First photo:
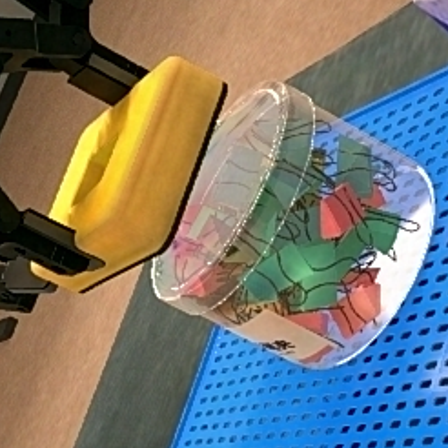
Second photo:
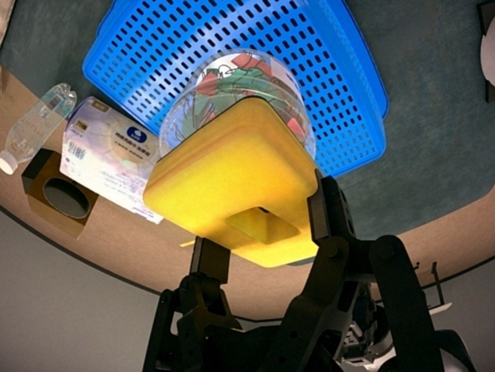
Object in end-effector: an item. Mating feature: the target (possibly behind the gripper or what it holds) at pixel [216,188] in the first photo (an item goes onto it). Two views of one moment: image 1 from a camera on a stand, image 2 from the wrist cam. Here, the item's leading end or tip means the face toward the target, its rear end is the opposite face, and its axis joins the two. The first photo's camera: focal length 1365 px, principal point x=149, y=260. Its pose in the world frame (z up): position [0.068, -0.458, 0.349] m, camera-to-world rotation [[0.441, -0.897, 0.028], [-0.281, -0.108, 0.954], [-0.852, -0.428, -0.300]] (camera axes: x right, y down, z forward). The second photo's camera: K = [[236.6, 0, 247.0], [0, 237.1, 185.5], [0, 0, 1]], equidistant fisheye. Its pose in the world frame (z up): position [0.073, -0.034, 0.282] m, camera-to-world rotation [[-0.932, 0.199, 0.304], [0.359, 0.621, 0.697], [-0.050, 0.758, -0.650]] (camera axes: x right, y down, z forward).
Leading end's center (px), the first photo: x=150, y=195
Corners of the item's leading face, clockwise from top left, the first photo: x=133, y=152, x=234, y=77, x=170, y=250, x=77, y=297
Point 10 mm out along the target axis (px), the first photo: x=195, y=177
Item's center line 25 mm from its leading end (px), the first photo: x=95, y=169
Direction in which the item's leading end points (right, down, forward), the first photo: [0.88, 0.41, 0.25]
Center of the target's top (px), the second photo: x=235, y=158
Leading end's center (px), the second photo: x=263, y=191
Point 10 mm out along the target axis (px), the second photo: x=234, y=169
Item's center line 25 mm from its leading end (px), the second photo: x=264, y=229
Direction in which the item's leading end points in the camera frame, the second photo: [0.01, -0.78, 0.62]
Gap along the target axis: 19.4 mm
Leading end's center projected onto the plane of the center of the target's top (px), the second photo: x=263, y=167
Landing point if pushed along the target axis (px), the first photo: x=191, y=217
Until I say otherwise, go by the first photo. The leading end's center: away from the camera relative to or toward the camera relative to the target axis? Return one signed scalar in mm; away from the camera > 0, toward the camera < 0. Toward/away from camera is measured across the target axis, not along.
11.9
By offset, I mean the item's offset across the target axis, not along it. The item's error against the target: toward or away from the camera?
Away
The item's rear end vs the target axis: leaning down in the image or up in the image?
Down
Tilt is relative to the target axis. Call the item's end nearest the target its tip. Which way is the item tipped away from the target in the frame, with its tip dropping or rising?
rising
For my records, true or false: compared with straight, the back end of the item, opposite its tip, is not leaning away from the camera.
False
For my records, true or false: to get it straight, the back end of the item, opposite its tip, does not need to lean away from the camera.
True
